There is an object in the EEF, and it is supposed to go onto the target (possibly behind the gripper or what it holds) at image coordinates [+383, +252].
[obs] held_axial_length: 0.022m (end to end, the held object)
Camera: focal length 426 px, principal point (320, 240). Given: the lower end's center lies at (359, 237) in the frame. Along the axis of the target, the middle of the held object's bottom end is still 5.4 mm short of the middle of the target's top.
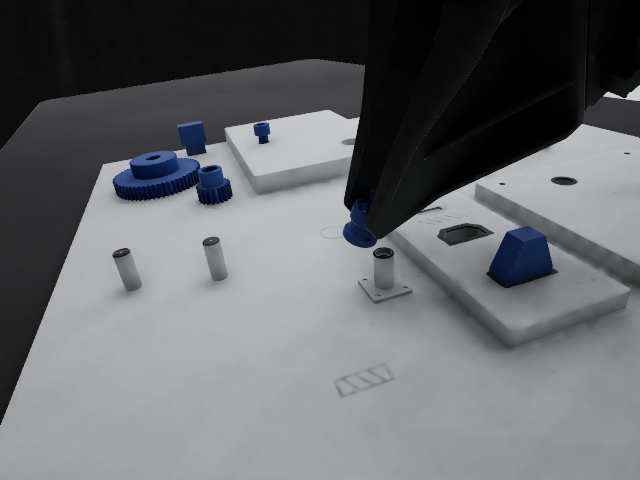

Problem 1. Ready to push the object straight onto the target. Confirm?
No. Tilt the object's top 20° to the left and 6° away from the viewer, pivoting on its lower end. Shift the object 9.3 mm to the right and 3.3 mm toward the viewer. Then push it straight on.
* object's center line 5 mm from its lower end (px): (363, 227)
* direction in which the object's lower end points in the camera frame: [-0.24, 0.79, 0.57]
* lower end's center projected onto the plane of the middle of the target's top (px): (360, 249)
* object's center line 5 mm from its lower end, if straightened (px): (358, 226)
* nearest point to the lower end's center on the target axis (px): (383, 240)
